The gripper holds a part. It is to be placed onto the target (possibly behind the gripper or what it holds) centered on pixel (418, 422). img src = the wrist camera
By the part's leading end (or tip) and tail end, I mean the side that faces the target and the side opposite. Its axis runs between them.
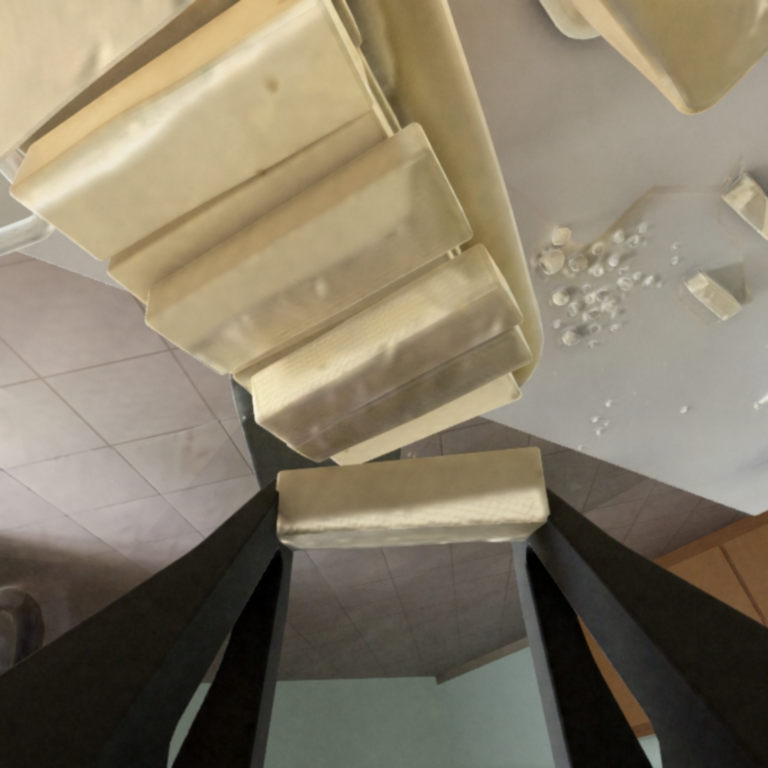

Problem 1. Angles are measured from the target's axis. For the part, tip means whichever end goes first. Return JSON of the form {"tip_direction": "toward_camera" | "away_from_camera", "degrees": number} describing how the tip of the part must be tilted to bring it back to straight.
{"tip_direction": "away_from_camera", "degrees": 10}

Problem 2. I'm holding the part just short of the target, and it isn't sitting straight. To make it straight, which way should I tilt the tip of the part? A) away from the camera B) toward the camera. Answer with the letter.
A

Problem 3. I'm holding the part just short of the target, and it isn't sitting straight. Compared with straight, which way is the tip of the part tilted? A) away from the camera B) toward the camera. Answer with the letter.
B

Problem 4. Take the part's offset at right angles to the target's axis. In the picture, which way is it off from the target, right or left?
left

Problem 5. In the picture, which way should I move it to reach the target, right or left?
right

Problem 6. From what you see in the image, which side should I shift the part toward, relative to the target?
The right

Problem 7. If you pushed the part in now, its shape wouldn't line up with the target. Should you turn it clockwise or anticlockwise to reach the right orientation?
Turn it anticlockwise.

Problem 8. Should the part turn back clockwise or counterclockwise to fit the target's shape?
counterclockwise

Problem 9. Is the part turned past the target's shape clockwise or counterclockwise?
clockwise

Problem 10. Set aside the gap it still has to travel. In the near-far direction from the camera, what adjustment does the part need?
Move it farther from the camera.

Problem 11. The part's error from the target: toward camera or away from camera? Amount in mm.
Toward camera, 12.5 mm.

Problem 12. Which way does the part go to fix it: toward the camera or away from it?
Away from the camera, 12.5 mm.

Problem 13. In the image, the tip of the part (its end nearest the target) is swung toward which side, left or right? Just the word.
right

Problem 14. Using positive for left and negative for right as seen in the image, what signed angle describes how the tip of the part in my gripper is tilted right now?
-11°

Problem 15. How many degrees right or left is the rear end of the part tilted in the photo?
11° left.
